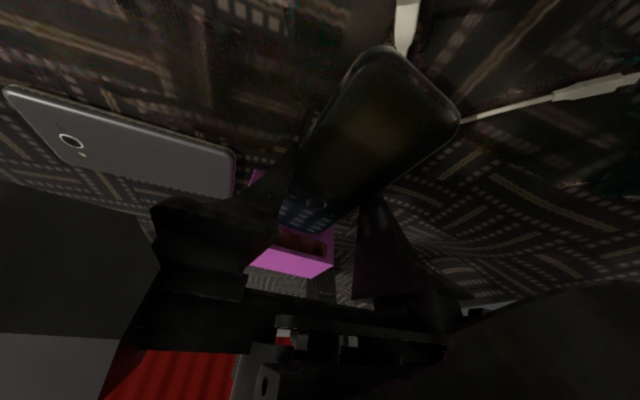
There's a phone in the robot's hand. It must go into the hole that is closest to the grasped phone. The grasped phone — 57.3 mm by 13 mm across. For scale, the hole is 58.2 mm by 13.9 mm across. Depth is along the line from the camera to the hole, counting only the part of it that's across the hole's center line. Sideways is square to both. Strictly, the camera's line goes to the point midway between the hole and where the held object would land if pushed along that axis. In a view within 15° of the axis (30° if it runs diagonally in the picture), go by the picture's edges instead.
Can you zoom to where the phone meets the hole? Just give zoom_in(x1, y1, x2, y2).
zoom_in(200, 40, 520, 360)
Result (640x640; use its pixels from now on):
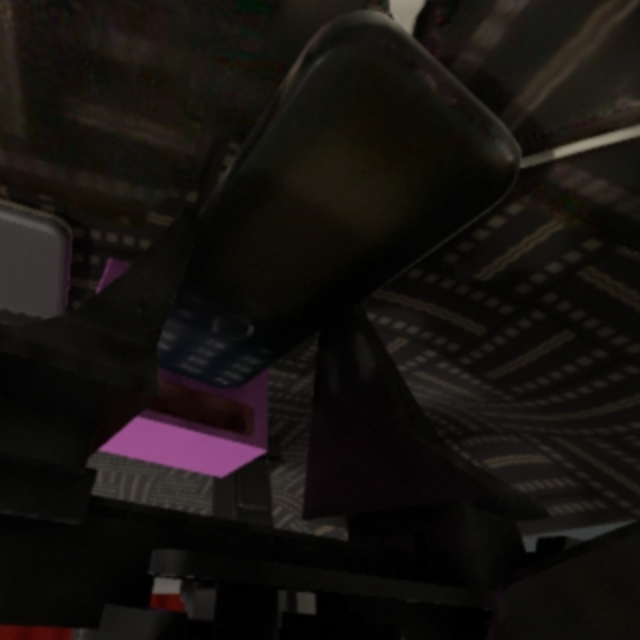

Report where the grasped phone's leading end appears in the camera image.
(180, 364)

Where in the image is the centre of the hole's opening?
(188, 403)

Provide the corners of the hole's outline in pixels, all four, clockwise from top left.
(127, 370), (247, 406), (246, 434), (119, 400)

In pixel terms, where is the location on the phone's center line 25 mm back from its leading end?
(205, 339)

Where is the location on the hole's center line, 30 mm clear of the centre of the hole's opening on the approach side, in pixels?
(218, 373)

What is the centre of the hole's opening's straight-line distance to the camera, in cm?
17.1 cm

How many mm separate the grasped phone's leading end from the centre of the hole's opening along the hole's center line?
3.7 mm

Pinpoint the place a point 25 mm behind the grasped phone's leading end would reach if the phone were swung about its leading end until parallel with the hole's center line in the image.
(202, 336)

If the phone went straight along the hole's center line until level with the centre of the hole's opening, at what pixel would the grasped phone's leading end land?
(177, 368)

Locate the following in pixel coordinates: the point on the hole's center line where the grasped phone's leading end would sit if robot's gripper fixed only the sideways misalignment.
(192, 400)

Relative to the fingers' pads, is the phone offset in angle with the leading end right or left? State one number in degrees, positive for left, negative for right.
-0.2

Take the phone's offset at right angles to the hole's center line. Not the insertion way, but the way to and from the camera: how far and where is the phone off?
9.9 mm too far from the camera

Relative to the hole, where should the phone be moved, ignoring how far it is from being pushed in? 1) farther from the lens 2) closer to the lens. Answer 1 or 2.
2

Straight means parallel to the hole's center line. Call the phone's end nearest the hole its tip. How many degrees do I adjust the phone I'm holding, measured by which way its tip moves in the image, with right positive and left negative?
3.8°
